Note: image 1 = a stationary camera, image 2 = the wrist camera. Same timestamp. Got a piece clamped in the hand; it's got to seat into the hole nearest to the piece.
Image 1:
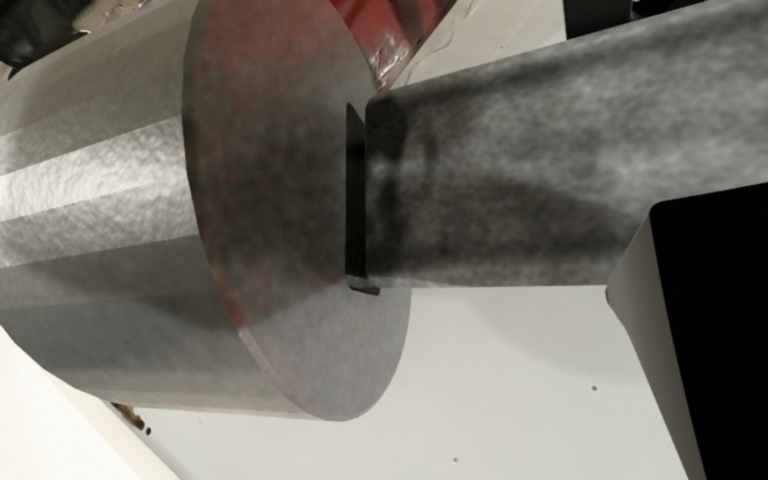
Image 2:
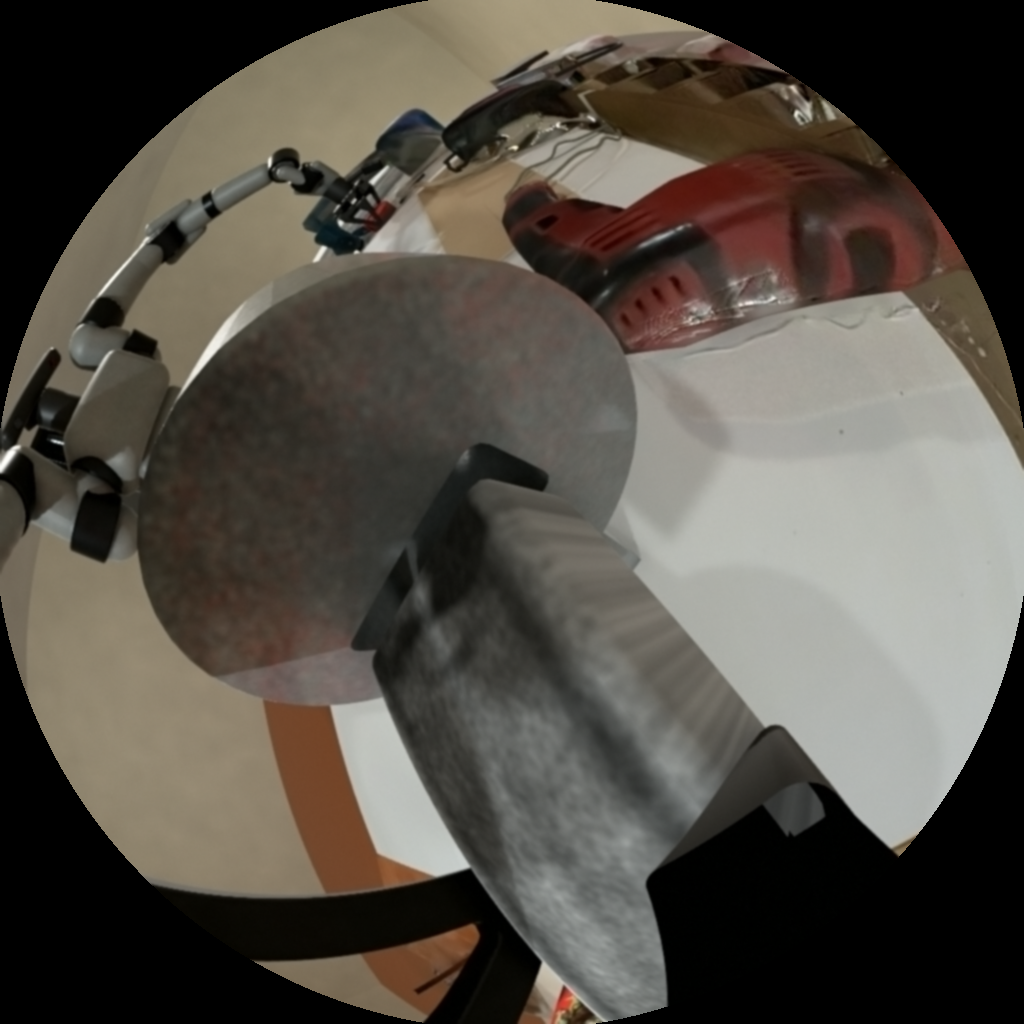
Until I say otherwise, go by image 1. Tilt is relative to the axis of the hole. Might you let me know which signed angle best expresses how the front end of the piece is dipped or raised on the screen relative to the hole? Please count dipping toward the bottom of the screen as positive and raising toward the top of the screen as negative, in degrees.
-1.9°
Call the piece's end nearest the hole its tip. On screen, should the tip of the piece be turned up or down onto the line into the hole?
down
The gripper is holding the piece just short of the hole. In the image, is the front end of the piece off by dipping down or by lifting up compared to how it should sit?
up
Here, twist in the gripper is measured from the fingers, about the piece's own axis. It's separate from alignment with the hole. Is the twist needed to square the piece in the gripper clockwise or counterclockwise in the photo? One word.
clockwise
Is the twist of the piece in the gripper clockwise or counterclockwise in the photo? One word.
counterclockwise
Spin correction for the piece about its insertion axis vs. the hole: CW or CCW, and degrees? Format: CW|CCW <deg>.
CW 6.5
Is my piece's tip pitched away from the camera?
Yes.
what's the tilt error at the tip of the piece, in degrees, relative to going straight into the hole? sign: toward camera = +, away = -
-4.2°
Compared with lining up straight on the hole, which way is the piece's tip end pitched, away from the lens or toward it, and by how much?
Away from the lens, 4.2°
